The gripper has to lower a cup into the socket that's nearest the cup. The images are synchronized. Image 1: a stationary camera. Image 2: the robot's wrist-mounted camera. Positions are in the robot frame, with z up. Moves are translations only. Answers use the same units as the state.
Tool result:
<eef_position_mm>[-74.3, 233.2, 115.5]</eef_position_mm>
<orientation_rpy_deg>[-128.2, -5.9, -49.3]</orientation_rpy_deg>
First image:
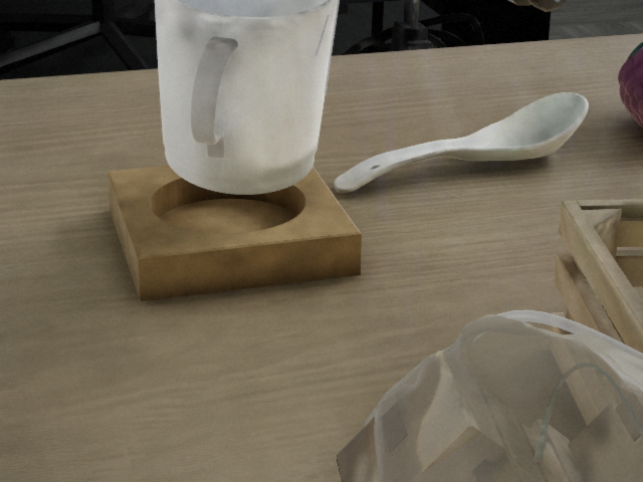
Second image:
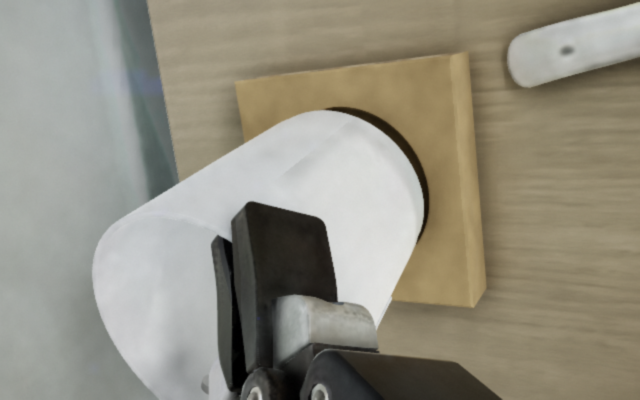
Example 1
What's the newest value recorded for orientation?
[-128.2, -5.9, -49.3]
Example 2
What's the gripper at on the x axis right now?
-74.3
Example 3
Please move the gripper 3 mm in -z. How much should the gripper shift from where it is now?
[0.0, 0.0, -3.0]
